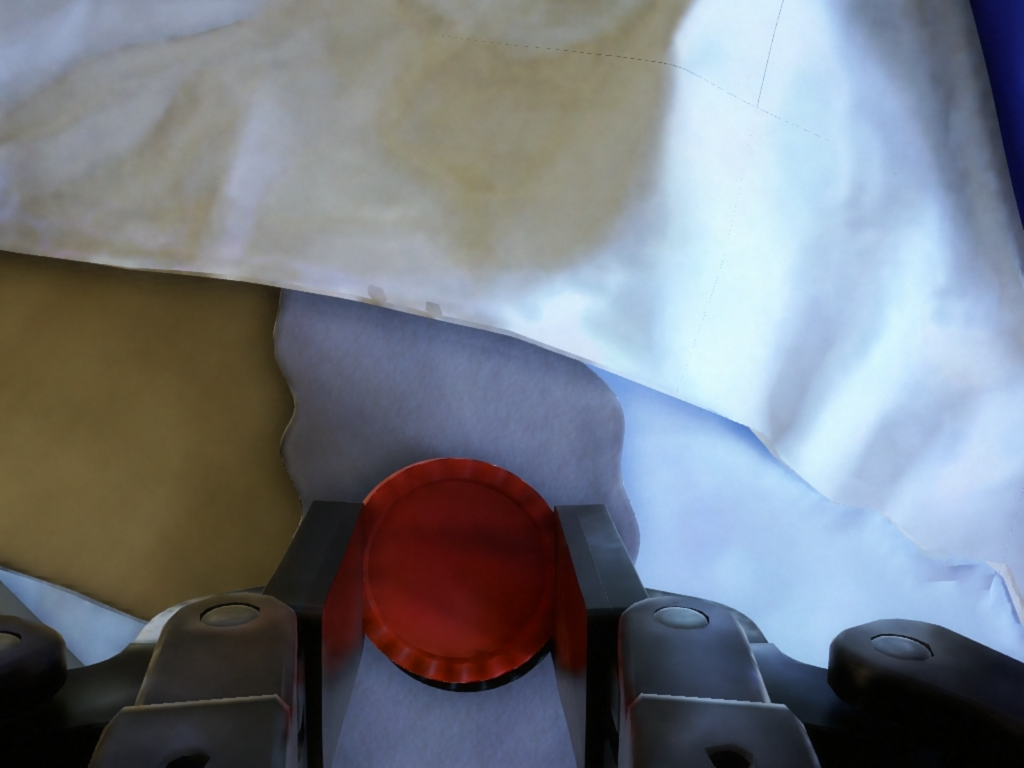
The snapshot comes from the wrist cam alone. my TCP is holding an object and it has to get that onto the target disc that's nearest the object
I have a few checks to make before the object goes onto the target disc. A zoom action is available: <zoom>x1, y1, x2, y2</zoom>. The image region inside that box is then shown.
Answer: <zoom>180, 338, 610, 768</zoom>
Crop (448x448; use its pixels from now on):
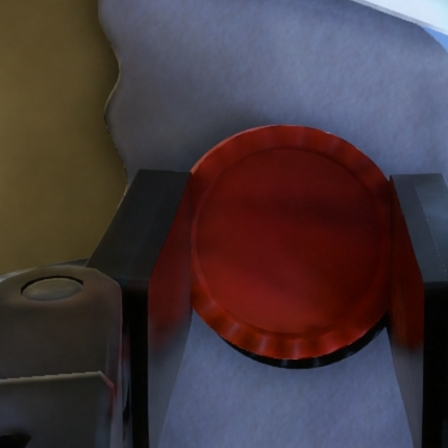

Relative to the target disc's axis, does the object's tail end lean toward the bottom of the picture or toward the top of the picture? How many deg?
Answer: Up, 4.9°

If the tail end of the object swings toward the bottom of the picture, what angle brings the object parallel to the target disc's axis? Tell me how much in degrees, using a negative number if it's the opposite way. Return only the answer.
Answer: 4.9

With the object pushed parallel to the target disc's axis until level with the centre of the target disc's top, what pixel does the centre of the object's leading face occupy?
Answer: (285, 229)

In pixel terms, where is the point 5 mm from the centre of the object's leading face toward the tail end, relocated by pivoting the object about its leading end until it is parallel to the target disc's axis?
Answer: (284, 245)

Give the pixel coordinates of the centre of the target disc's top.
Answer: (299, 263)

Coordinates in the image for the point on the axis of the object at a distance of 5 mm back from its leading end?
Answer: (284, 242)

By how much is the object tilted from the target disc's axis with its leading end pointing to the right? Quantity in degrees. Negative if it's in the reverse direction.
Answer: -0.4

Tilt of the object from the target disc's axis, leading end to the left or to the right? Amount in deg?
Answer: Left, 0.4°

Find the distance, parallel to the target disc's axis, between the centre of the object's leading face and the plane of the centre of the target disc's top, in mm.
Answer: 4 mm

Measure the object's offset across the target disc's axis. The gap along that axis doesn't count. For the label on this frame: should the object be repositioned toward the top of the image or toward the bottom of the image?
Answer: Bottom

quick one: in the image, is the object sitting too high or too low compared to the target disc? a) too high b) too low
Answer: a

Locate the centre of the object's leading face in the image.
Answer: (284, 236)

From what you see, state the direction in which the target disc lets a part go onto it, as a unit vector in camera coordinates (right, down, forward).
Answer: [-0.05, -0.05, 1.00]
